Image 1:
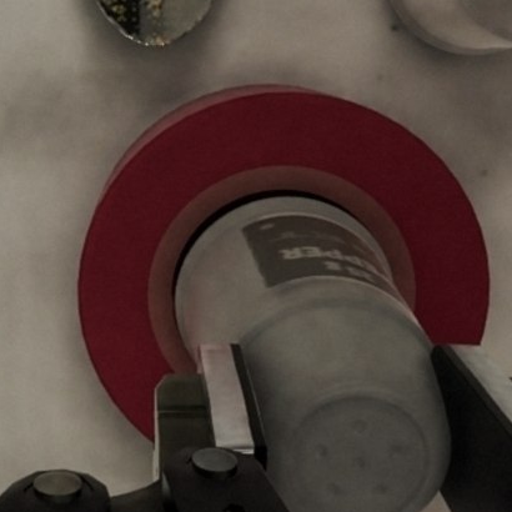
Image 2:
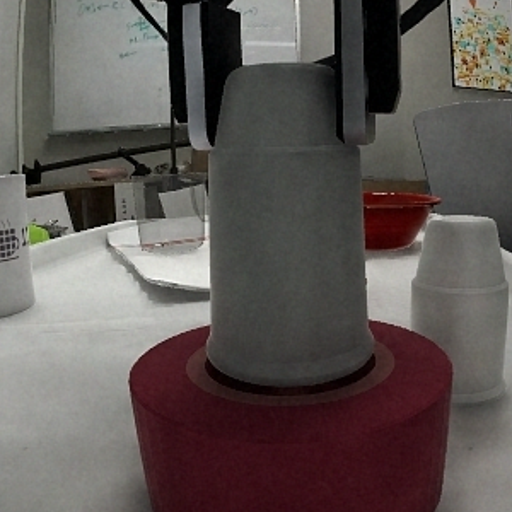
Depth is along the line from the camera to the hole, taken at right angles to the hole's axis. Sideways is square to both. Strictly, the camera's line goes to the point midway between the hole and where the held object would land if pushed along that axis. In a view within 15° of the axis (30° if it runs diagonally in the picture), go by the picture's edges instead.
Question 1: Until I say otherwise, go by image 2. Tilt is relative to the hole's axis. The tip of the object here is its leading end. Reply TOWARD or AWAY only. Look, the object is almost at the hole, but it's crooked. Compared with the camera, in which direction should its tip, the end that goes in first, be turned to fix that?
TOWARD
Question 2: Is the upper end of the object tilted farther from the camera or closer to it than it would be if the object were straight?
closer
